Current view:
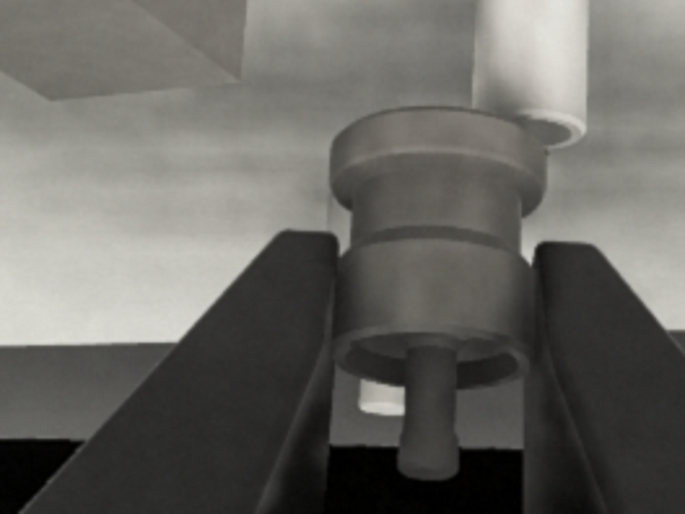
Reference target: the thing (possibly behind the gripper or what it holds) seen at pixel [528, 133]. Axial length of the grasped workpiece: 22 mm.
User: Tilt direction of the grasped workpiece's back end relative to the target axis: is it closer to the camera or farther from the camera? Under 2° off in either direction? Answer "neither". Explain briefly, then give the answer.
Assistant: If it were straight, the grasped workpiece would be seen about 72° from end-on
It's seen about 66° from end-on
Its back end leans 72 - 66 = 6° closer to the camera, so its leading end points farther from the camera
=> Closer
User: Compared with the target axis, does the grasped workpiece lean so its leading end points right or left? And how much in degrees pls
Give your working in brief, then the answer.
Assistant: Leading end at (438, 149)
20 mm back along its center line: (428, 439)
If it were straight, that would be at (424, 445)
The difference has a component of 5.1 px right
At about 15.75 px/mm, that's 5.1 / 15.75 = 0.3 mm
Its back end leans asin(0.3 / 20) = 1° that way, so its leading end points left
=> Left, 1°
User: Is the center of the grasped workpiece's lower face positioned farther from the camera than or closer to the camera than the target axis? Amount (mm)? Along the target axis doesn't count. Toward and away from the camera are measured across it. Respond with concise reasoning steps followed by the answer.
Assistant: Leading end at (438, 149), target at (528, 133)
Gap along the axis ≈ 3.7 mm
Pushed straight on, it lands at (440, 99)
Its miss has a component of 30.9 px closer to the camera
Scale that way ≈ 4.74 px/mm
Offset = 30.9 / 4.74 = 6.5 mm
=> Closer, 6.5 mm
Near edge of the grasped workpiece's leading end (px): (436, 102)
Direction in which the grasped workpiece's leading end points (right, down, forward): [0.06, -0.90, 0.44]
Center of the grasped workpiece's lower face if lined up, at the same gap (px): (527, 181)
